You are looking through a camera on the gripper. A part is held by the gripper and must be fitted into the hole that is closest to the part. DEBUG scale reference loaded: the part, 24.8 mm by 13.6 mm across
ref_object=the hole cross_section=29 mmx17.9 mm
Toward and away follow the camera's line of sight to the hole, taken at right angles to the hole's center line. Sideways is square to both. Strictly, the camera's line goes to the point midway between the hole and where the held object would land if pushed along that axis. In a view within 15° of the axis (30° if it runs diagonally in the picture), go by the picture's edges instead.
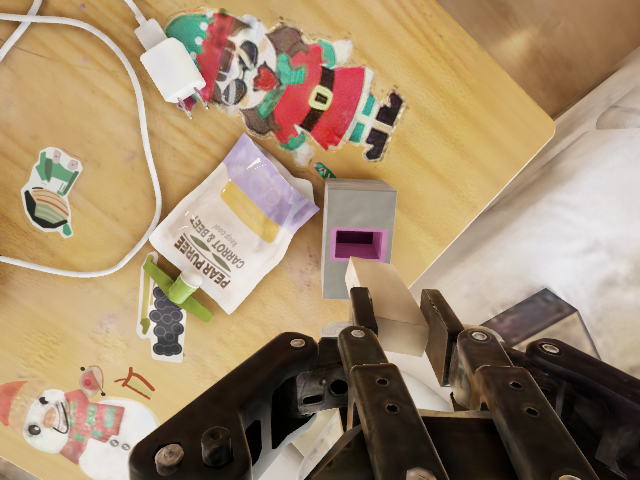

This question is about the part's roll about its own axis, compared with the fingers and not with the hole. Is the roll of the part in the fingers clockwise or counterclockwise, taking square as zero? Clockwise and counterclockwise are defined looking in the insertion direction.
clockwise

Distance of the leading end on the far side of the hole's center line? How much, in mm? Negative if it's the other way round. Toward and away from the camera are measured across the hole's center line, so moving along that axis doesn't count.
6.5

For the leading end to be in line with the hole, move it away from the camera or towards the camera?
towards

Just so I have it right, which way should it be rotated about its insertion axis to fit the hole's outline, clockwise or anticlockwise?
Anticlockwise

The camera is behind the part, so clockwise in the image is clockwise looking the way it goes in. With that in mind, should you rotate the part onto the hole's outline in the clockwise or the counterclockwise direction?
Rotate it in the counterclockwise direction.

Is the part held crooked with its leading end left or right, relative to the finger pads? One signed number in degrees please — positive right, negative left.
-2

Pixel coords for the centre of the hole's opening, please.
(358, 245)

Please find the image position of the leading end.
(369, 271)

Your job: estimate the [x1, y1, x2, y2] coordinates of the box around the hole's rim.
[334, 230, 382, 259]

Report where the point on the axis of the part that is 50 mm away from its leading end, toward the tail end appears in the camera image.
(385, 309)

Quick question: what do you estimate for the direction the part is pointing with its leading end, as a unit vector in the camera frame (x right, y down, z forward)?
[-0.02, -0.26, 0.96]

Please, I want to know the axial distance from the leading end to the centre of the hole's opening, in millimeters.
32.2 mm

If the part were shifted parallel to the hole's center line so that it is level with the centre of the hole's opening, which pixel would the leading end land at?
(362, 254)
